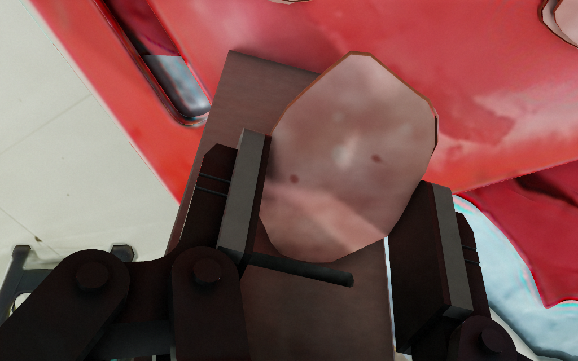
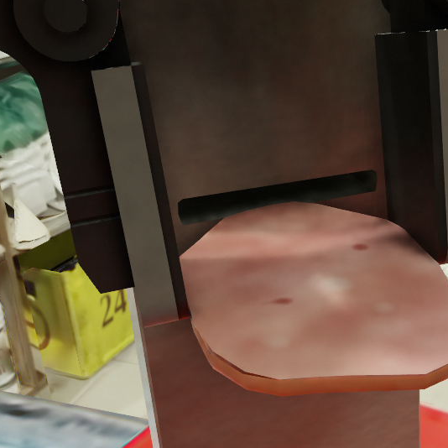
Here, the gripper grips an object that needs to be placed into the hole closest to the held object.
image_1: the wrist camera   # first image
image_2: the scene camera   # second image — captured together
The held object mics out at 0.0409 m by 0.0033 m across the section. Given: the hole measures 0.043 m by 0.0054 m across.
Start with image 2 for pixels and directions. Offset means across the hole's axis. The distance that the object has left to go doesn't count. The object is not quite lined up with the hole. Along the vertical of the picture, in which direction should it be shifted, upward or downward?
Upward
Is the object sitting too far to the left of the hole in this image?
Yes
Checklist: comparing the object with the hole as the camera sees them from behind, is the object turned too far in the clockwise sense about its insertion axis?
No
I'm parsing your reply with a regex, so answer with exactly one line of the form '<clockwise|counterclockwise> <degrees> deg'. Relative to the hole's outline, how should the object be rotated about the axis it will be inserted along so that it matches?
clockwise 3 deg
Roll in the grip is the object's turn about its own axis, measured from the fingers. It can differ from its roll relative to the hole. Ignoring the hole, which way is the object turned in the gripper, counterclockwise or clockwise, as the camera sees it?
It's turned counterclockwise in the gripper.
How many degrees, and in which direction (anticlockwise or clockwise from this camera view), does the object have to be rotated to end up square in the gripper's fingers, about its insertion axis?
2°, clockwise
